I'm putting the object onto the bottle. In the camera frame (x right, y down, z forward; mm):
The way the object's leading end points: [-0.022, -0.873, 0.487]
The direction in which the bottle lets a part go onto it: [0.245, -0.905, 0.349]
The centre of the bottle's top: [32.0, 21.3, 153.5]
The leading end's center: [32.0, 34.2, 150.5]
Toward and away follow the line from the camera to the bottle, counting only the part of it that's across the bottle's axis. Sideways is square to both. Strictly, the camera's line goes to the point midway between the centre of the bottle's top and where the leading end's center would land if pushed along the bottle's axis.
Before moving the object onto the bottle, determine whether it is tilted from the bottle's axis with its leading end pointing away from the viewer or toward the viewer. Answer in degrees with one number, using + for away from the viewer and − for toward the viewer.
6
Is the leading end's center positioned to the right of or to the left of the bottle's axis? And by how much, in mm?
Right, 2.9 mm
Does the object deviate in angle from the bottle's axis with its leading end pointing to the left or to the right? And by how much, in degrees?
Left, 16 deg
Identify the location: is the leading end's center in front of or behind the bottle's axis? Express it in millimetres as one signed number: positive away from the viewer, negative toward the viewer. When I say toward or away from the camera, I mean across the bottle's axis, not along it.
2.3
